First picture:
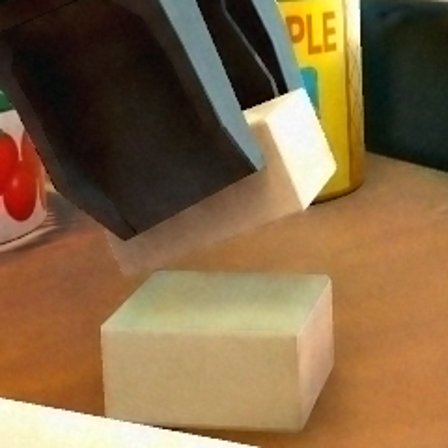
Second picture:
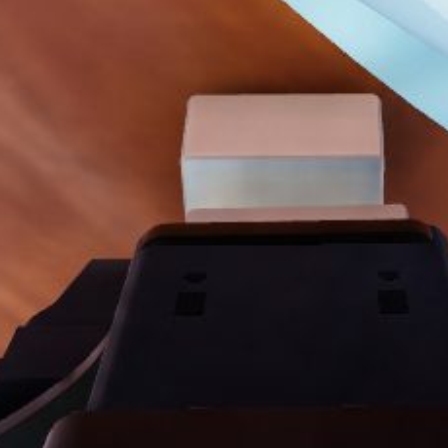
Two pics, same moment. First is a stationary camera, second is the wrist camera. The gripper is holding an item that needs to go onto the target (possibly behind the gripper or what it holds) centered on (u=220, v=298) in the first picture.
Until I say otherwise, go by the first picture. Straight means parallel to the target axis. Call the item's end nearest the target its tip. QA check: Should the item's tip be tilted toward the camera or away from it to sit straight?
The tip should be tilted 6° away from the camera.

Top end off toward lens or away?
away

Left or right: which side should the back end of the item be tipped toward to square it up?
Right

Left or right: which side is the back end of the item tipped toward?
Left

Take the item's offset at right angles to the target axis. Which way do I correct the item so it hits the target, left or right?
left

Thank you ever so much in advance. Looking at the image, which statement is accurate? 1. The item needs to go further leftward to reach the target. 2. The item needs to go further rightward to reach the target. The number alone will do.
1

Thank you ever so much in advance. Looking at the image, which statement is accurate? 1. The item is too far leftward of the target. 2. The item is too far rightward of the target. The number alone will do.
2

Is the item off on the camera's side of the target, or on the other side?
the other side

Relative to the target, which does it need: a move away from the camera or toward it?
toward
